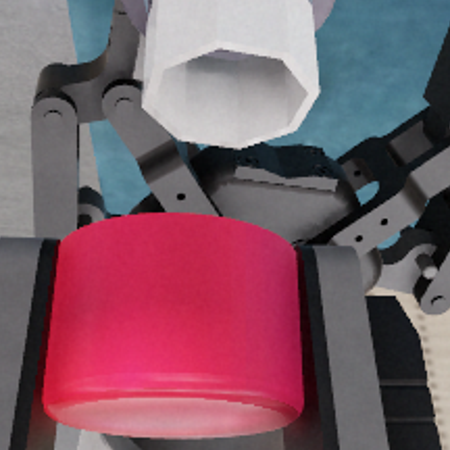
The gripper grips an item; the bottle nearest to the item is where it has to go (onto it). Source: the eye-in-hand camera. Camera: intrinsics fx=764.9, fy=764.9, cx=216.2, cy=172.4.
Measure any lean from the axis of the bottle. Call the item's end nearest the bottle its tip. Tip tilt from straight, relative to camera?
4° toward the camera.
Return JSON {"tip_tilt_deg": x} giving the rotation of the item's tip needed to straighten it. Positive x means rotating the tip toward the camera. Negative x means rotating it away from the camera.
{"tip_tilt_deg": -4}
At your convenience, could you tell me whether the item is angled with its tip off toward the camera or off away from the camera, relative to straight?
Toward
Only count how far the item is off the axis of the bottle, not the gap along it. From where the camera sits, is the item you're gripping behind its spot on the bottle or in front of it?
Behind
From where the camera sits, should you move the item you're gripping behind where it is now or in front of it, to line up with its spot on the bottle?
In front
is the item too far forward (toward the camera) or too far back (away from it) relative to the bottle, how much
too far back, 3.2 mm
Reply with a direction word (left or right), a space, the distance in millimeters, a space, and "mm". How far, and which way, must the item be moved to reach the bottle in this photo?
right 6.6 mm
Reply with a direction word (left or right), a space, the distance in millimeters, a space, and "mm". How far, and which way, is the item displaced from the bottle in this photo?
left 6.6 mm
